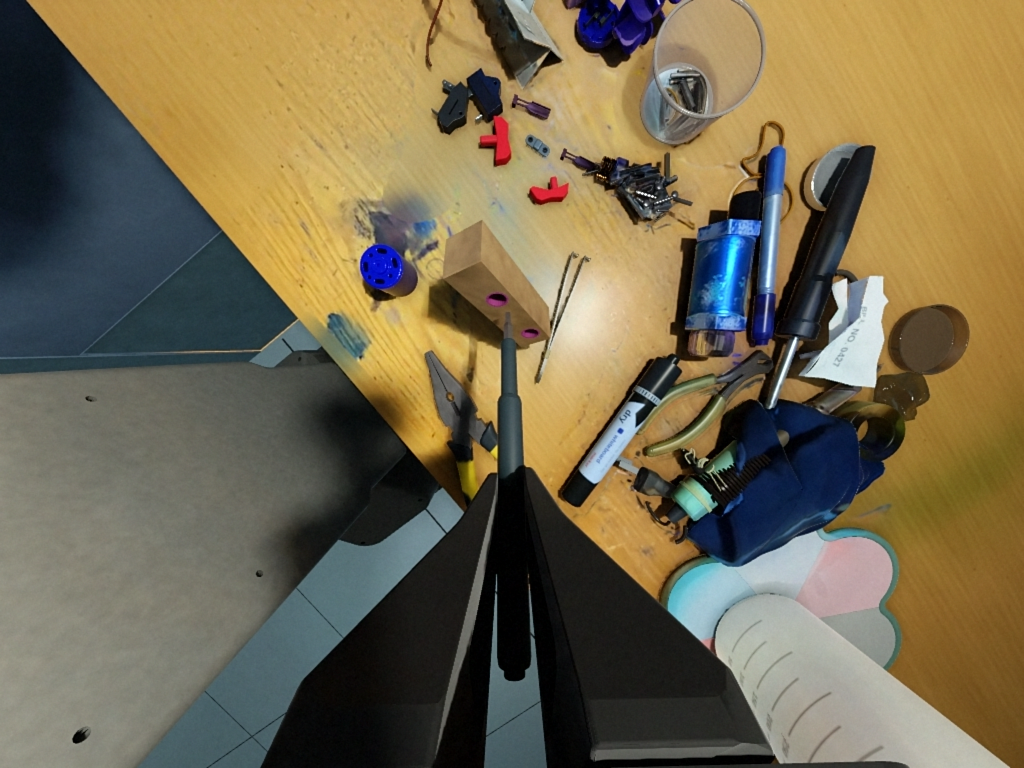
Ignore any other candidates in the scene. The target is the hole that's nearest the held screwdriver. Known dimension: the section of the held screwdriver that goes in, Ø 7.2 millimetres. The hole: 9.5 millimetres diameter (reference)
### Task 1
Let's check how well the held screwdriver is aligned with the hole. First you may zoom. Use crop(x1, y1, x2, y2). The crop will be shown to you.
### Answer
crop(470, 260, 570, 360)
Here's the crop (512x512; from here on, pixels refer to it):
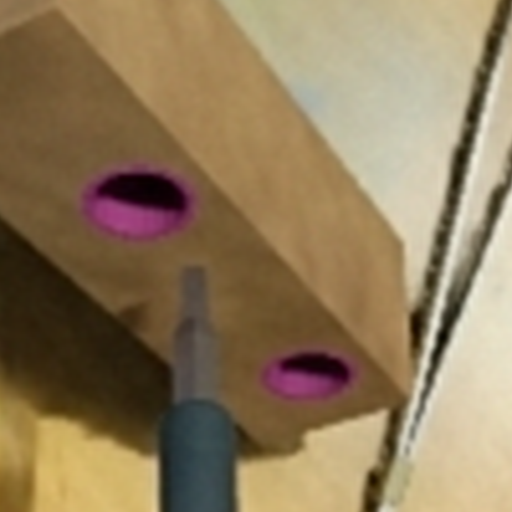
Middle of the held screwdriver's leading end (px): (193, 267)
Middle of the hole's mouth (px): (139, 204)
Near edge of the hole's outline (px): (138, 172)
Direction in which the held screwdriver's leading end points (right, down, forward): [-0.02, -0.90, 0.44]
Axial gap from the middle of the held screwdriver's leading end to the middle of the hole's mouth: 7.3 mm
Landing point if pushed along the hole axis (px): (193, 204)

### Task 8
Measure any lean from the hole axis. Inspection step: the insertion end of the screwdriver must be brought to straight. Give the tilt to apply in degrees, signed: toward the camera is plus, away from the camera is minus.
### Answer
4°

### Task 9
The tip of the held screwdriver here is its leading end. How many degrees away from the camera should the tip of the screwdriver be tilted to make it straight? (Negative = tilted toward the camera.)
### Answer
-4°

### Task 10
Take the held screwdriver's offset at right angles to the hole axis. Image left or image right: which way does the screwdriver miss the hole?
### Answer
Image right

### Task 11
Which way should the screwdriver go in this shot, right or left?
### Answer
It should go left.
